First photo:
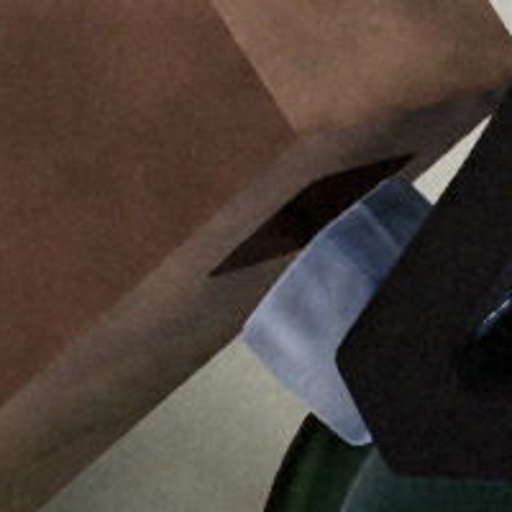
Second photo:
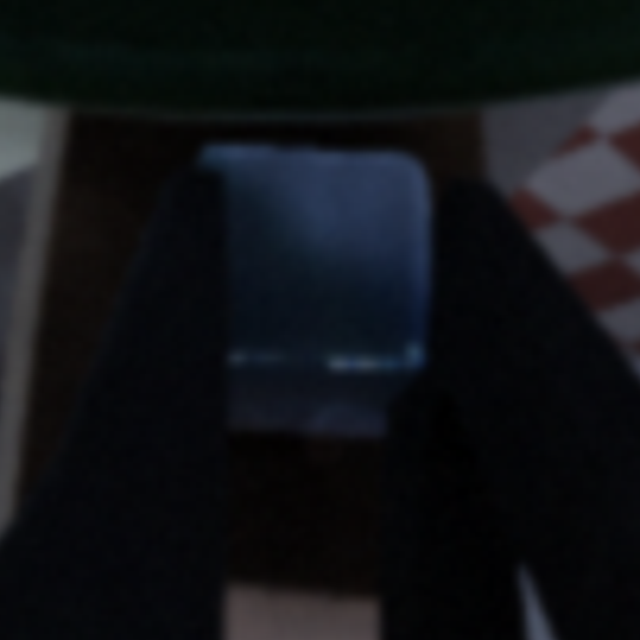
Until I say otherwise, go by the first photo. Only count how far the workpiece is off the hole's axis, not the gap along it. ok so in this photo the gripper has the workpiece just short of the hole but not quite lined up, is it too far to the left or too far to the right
too far to the left

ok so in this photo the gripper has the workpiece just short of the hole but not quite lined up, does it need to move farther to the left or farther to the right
farther to the right

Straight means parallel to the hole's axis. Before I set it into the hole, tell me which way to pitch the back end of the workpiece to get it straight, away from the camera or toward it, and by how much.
Toward the camera by 8°

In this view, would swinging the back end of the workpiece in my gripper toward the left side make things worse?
No

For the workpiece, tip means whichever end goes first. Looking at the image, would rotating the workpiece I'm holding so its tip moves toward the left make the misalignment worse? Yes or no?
Yes

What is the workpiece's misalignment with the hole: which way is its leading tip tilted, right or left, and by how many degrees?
Left, 12 degrees

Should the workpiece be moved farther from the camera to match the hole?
Yes
